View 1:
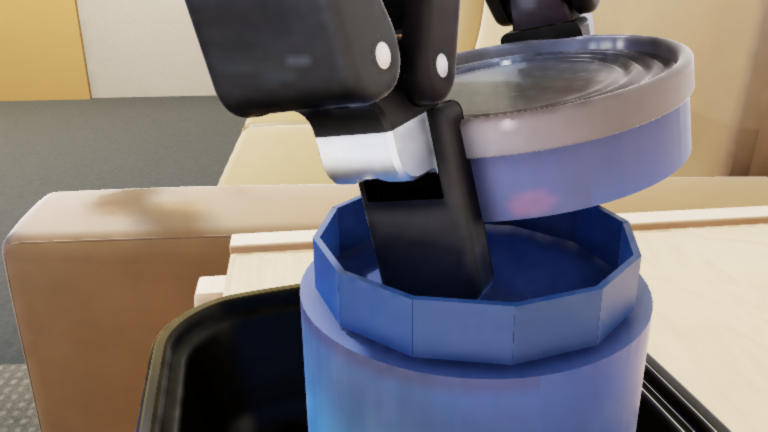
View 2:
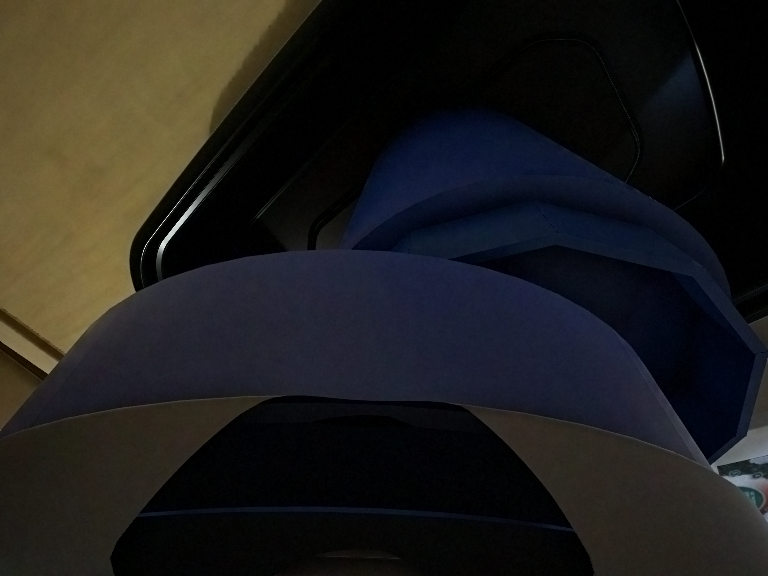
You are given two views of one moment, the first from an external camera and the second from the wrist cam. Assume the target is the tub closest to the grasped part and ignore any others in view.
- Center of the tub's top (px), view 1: [474, 228]
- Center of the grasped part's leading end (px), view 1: [517, 158]
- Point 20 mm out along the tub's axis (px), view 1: [478, 135]
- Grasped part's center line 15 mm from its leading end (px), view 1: [510, 94]
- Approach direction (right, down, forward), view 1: [0.01, 0.93, 0.38]
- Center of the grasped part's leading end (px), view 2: [362, 465]
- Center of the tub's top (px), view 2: [517, 429]
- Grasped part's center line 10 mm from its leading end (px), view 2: [358, 551]
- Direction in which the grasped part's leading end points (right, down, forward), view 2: [0.01, -0.65, 0.76]
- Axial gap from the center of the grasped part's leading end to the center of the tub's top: 0.9 cm
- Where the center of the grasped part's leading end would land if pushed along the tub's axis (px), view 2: [369, 414]
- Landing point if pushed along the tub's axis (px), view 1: [515, 194]

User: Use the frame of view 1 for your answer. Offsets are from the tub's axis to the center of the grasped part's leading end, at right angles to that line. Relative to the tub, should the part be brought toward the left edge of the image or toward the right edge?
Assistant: It should be brought toward the left edge.

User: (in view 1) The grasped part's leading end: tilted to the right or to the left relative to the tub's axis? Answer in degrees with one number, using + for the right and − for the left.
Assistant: 10

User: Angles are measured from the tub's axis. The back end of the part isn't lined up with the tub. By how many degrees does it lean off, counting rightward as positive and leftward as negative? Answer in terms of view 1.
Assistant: -10°

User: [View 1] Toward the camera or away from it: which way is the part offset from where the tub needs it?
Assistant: Away

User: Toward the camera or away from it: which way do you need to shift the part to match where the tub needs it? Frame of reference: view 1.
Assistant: Toward

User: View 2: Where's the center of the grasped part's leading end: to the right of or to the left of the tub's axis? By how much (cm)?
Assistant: Left, 2.3 cm

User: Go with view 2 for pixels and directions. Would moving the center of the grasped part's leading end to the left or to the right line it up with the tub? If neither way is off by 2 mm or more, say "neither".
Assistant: Right

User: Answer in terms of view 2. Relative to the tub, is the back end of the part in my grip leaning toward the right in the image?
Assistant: Yes
